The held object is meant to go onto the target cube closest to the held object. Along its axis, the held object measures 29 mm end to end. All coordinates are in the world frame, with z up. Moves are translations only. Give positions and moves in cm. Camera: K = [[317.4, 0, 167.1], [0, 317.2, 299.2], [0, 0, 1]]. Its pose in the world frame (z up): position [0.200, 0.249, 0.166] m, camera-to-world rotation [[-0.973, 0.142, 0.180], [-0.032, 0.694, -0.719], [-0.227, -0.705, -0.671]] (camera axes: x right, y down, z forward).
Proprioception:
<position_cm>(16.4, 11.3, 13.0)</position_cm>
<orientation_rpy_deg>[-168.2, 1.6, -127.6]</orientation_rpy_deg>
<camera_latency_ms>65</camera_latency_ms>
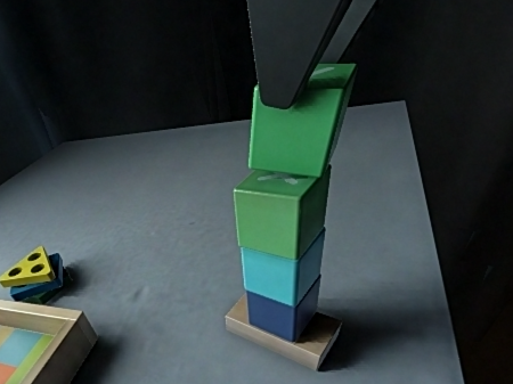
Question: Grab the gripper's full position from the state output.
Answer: (16.4, 11.3, 13.0)
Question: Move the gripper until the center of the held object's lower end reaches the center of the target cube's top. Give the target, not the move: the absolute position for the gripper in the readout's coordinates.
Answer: (17.0, 12.2, 12.7)
